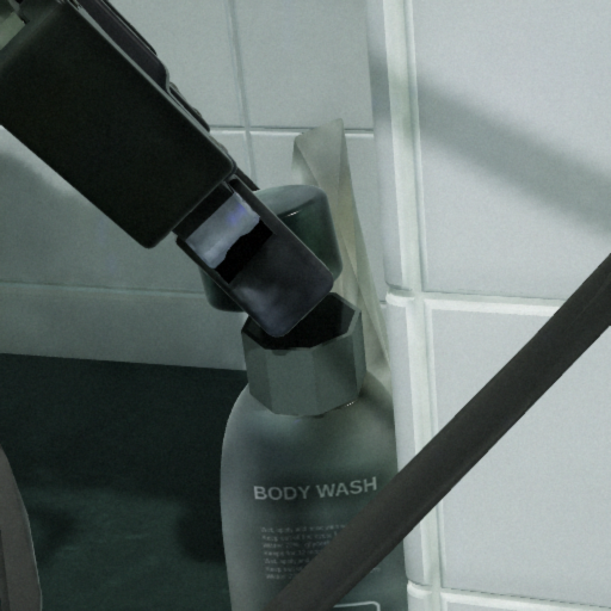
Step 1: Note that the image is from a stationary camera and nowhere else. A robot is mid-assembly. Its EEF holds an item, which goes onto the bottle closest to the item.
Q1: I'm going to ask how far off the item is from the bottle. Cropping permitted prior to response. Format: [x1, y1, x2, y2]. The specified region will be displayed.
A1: [100, 150, 410, 460]
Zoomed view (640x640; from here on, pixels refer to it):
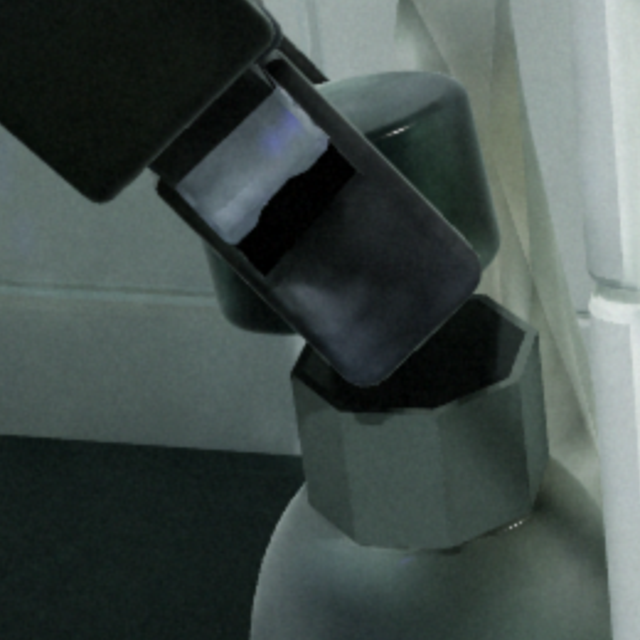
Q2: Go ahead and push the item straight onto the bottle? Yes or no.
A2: No. Swing the item's tail end 7° right and 12° closer to the camera, pivoting on its bottom. Move the item 5.6 mm right and 7.7 mm closer to the camera. Then guide it straight on.
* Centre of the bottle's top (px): [414, 350]
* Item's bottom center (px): [361, 287]
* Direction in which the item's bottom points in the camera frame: [0.22, 0.92, 0.31]
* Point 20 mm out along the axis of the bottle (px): [398, 208]
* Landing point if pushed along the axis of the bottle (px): [366, 325]
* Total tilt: 13°
